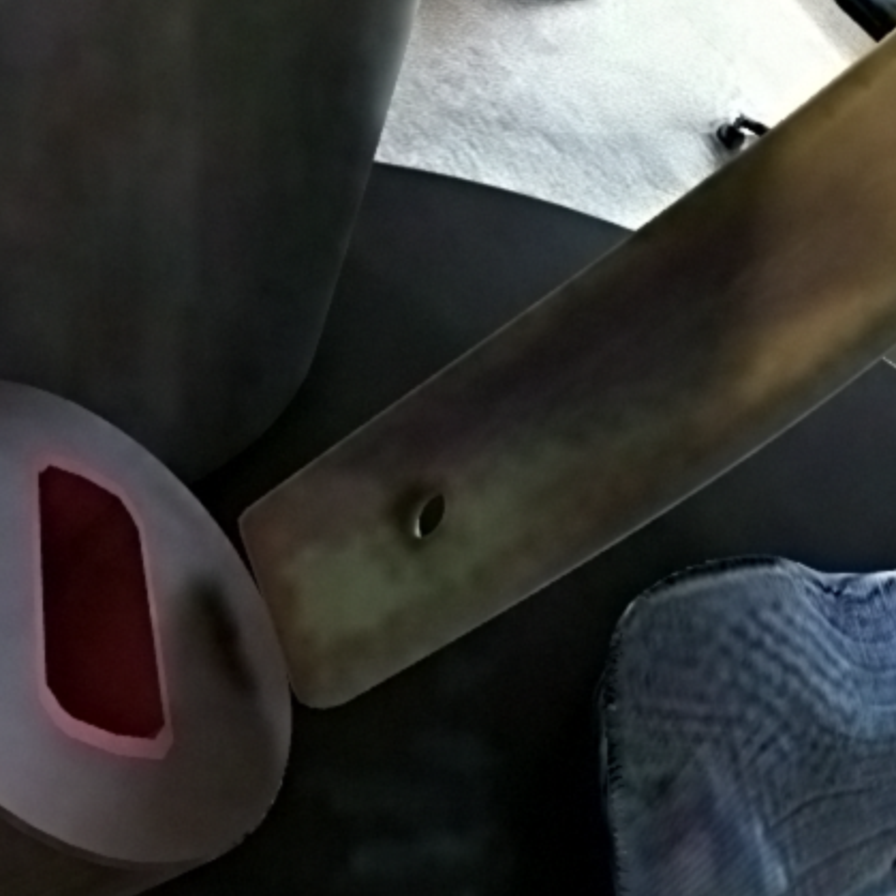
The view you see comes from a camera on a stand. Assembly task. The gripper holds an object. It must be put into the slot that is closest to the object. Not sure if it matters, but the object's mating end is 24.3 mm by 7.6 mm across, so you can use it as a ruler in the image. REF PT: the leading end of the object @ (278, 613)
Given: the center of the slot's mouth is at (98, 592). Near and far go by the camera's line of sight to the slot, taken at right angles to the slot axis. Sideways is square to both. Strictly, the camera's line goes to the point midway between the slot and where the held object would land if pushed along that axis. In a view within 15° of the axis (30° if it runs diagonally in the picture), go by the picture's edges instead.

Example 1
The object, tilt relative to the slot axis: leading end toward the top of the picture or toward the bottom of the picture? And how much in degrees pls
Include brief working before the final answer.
Leading end at (278, 613)
50 mm back along its center line: (683, 324)
If it were straight, that would be at (682, 322)
The difference has a component of 2.3 px toward the bottom of the picture
At about 11.66 px/mm, that's 2.3 / 11.66 = 0.2 mm
Its rear end leans asin(0.2 / 50) = 0° that way
=> 0 degrees

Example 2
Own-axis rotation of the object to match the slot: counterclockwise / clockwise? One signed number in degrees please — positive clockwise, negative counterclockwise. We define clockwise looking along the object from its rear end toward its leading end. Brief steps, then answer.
Across its leading end, its midline runs from (246, 523) to (312, 714)
Matched to the slot, that would run from (259, 528) to (299, 711)
So it's rolled about 10° counterclockwise
=> 10

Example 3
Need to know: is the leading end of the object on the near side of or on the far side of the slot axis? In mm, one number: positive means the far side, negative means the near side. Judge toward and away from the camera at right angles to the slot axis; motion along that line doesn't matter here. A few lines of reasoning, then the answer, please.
Leading end at (278, 613), slot at (98, 592)
Gap along the axis ≈ 5.2 mm
Pushed straight in, it lands at (244, 637)
Its miss has a component of 89.9 px to the far side
Scale that way ≈ 5.66 px/mm
Offset = 89.9 / 5.66 = 15.9 mm
=> 15.9

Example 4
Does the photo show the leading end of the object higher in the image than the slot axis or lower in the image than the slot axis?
lower
